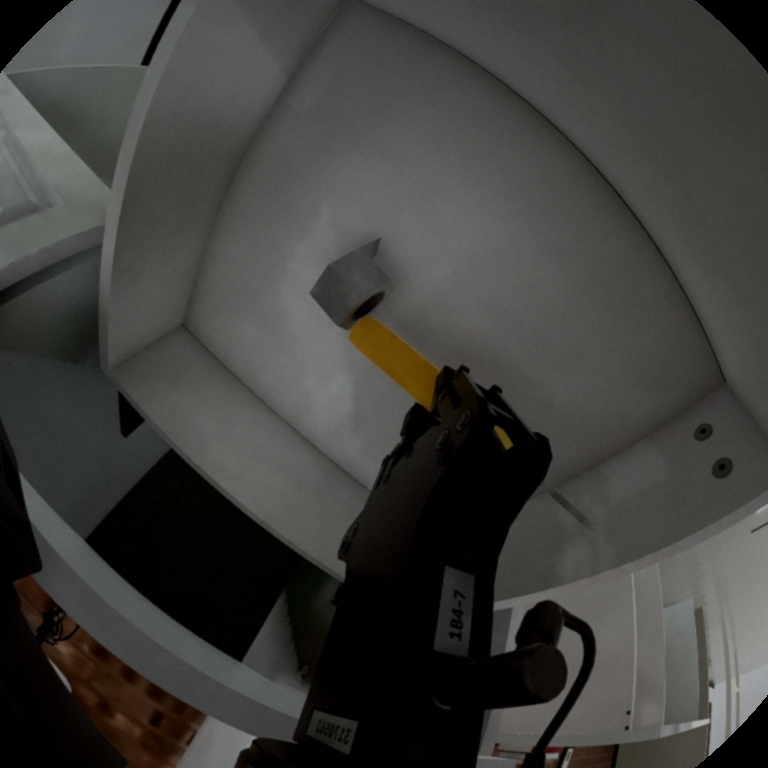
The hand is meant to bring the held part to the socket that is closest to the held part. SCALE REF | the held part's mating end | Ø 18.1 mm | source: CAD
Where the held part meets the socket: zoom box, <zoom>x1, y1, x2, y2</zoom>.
<zoom>300, 270, 470, 440</zoom>
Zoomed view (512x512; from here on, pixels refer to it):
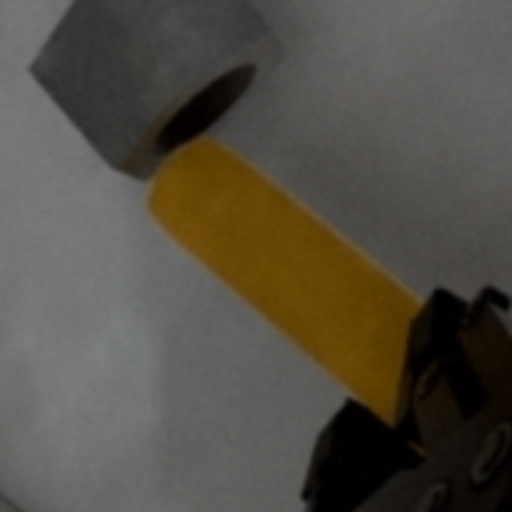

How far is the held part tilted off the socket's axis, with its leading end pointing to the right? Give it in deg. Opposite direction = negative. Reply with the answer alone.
-10

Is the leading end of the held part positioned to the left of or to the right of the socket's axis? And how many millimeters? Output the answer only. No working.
left, 10.6 mm
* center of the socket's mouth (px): [204, 110]
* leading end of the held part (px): [170, 167]
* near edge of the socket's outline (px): [194, 95]
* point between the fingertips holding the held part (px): [422, 372]
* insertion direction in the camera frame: [-0.64, -0.76, 0.05]
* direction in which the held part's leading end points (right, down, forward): [-0.76, -0.64, 0.11]
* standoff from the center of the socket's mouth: 3.4 mm
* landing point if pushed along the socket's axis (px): [157, 152]
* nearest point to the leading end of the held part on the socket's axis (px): [217, 125]
